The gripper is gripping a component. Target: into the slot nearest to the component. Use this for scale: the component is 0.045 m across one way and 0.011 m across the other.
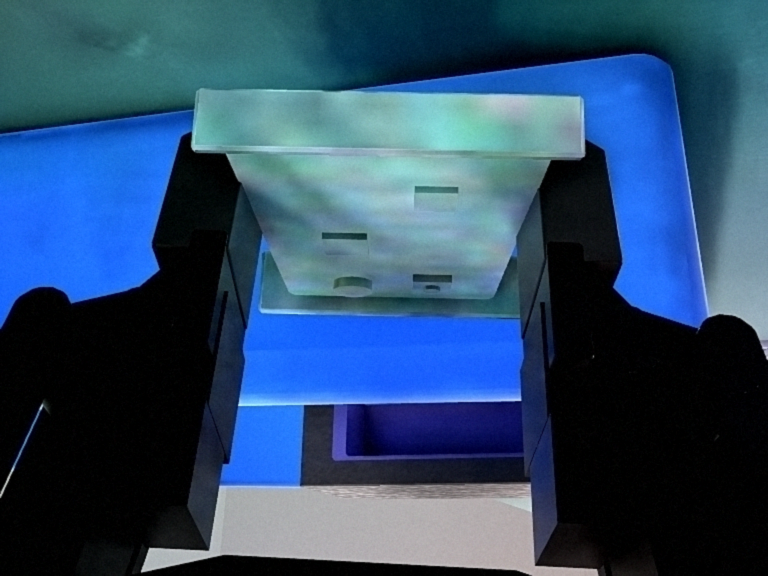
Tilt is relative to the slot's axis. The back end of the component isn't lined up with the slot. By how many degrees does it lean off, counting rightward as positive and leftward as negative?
+16°
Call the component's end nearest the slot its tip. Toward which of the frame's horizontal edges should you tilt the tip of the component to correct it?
Toward the bottom edge
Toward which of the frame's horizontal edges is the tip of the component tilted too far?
Toward the top edge
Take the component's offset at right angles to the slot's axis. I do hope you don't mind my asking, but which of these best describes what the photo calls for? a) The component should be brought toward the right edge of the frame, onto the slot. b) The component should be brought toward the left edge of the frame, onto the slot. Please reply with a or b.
a
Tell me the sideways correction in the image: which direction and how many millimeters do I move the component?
Right, 2 mm
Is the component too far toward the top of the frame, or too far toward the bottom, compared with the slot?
Too far toward the top
